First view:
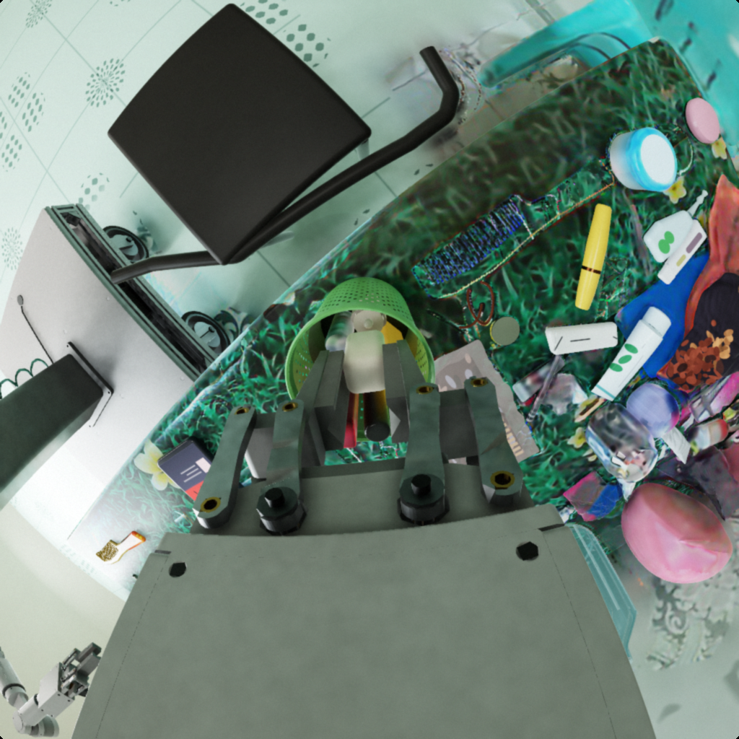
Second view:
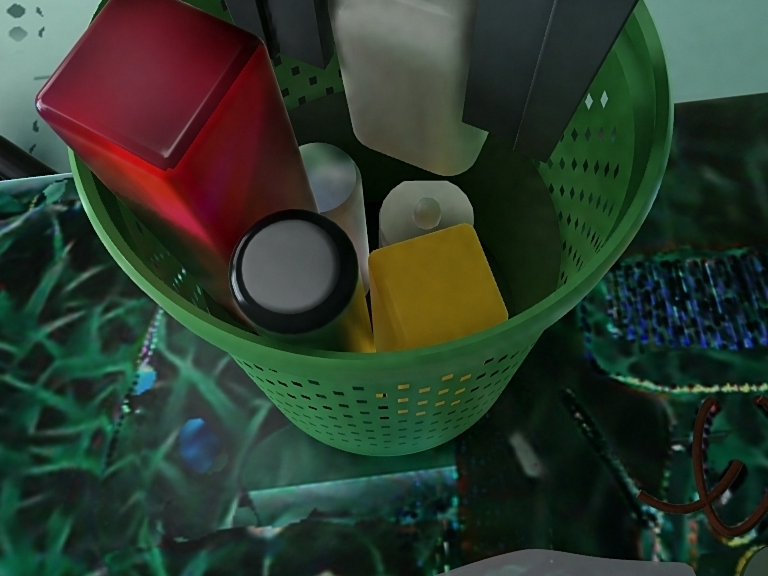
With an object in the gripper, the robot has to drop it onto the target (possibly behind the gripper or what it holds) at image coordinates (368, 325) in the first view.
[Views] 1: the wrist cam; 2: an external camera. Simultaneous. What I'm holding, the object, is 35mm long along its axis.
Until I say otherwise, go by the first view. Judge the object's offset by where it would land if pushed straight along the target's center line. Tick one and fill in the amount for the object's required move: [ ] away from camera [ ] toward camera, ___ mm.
Toward camera, 2 mm
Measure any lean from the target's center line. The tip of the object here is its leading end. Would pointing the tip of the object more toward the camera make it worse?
Yes
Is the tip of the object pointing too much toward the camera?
Yes
